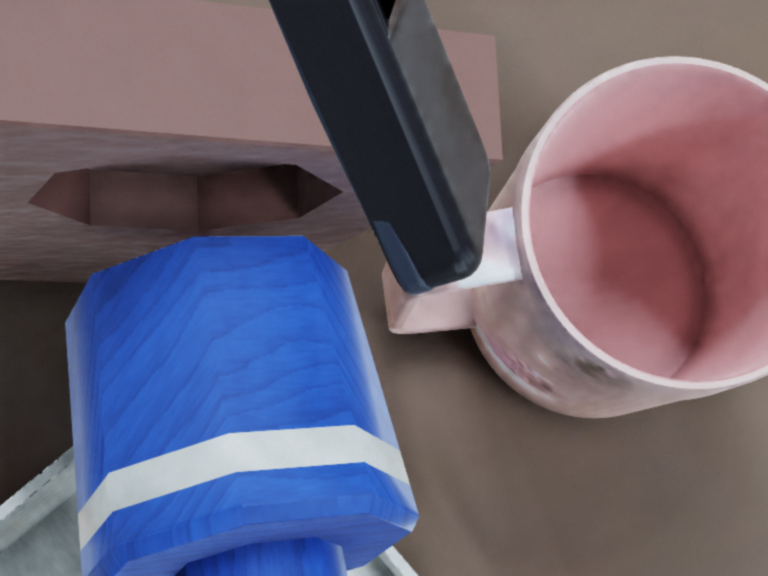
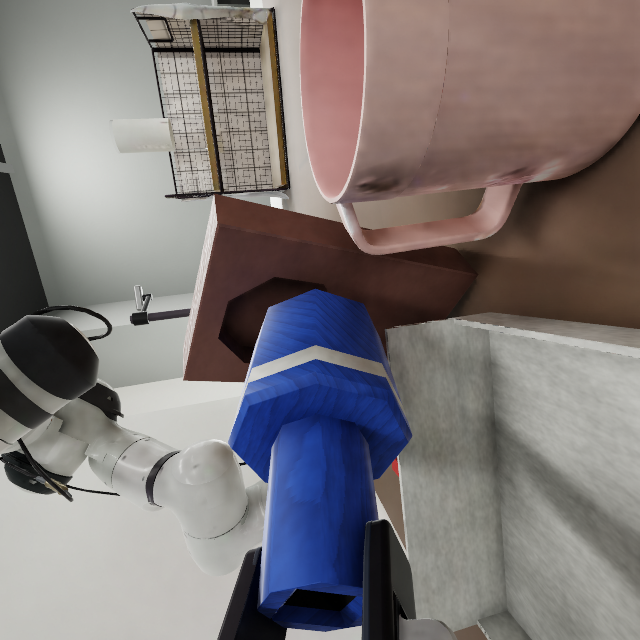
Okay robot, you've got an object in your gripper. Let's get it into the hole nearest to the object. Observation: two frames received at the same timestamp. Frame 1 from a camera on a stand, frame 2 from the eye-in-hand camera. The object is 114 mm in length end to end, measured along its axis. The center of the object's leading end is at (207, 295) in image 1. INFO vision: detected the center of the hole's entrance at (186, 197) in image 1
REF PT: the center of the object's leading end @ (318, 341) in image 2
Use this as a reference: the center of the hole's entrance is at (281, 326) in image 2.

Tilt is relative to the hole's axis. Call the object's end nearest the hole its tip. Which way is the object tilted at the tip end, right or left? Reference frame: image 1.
Left

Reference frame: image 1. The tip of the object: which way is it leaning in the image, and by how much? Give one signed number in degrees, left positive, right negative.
8°

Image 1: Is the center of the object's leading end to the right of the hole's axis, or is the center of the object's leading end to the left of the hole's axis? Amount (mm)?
right, 4.0 mm

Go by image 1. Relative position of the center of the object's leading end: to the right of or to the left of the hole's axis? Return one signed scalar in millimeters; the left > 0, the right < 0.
-4.0

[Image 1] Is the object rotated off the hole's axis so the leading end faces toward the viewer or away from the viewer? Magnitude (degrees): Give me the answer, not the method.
away, 13°

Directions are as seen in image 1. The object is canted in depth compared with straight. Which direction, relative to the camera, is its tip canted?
Away from the camera

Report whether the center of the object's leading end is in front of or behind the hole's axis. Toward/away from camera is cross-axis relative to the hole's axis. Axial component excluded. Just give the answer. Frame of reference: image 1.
behind

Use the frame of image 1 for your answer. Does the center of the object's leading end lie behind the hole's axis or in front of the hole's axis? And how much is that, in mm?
behind, 15.6 mm
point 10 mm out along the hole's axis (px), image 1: (187, 242)
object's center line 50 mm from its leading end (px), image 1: (245, 508)
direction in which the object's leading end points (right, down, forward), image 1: [-0.21, -0.90, 0.38]
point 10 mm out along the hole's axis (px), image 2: (284, 339)
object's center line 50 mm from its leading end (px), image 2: (319, 420)
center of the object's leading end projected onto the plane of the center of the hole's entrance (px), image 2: (309, 316)
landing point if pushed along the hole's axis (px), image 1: (205, 213)
